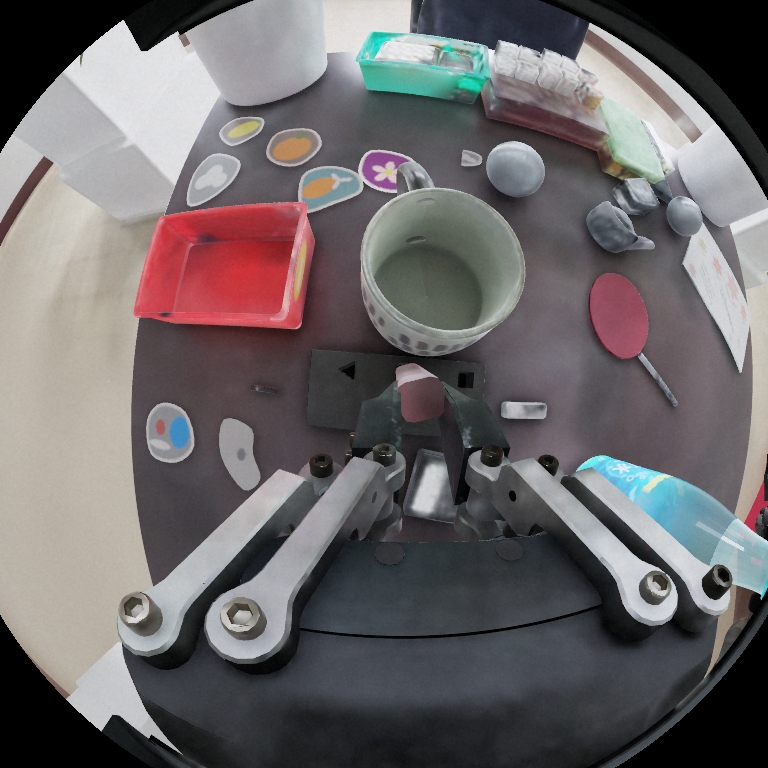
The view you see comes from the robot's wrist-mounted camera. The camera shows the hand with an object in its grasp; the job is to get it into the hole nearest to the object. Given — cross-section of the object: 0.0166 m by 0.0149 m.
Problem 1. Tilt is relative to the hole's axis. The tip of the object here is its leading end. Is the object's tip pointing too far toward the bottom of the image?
No

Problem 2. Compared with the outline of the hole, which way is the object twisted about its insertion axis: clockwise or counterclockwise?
It's twisted counterclockwise.

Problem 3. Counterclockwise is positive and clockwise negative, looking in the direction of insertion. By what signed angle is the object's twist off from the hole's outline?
+18°

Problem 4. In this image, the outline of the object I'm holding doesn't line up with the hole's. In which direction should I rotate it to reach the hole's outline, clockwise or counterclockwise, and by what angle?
Clockwise, 18°.

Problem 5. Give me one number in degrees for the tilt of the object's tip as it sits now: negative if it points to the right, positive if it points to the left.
-2°

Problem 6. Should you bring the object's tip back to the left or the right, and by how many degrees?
The left, 2°

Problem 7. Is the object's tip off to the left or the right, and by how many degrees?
The right, 2°

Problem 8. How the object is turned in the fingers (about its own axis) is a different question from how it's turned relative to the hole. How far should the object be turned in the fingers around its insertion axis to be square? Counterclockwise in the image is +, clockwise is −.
-16°

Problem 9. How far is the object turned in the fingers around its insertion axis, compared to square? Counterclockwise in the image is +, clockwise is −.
16°

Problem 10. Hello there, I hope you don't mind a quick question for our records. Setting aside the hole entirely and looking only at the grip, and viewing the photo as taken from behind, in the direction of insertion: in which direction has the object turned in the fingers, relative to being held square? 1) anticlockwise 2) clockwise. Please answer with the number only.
1
